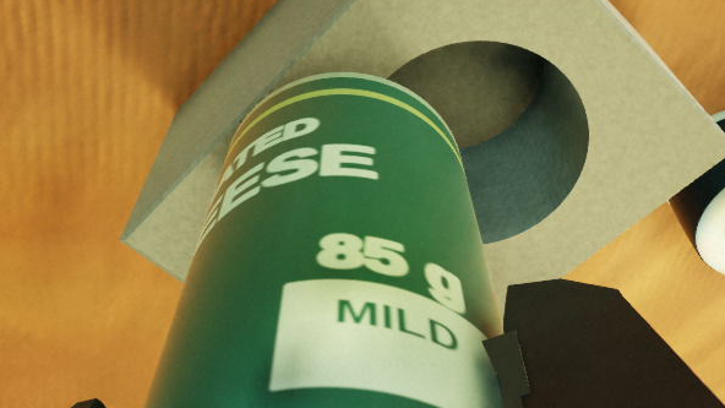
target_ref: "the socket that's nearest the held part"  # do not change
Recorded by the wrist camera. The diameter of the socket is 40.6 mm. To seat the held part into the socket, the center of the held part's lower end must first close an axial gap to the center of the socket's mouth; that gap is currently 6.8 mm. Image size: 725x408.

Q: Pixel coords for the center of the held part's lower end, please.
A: (343, 182)
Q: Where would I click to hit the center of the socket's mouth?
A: (471, 151)
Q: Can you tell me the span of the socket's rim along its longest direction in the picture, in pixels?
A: 235 px
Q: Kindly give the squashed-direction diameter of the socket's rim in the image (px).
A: 202 px
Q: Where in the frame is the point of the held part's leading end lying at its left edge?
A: (227, 196)
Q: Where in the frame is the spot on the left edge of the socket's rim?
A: (356, 164)
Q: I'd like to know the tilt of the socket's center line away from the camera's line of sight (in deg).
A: 30°
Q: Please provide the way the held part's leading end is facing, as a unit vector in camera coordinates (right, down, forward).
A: [0.01, -0.48, 0.88]
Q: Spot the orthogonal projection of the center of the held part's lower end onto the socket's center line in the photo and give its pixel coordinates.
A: (476, 170)
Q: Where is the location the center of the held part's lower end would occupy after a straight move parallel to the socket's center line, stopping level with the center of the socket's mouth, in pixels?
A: (344, 162)
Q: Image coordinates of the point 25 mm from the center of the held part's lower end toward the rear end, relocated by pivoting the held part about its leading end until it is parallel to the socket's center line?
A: (341, 273)
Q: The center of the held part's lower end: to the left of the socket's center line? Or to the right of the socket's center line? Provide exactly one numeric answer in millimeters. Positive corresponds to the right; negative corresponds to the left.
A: -22.3
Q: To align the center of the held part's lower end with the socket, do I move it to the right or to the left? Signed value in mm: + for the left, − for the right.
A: -22.3
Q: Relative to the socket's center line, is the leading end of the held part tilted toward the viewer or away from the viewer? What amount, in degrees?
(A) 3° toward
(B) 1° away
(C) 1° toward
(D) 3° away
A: D
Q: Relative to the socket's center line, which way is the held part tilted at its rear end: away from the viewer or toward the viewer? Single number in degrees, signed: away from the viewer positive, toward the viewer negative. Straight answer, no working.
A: -3
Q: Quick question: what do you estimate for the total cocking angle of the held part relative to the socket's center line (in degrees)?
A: 3°
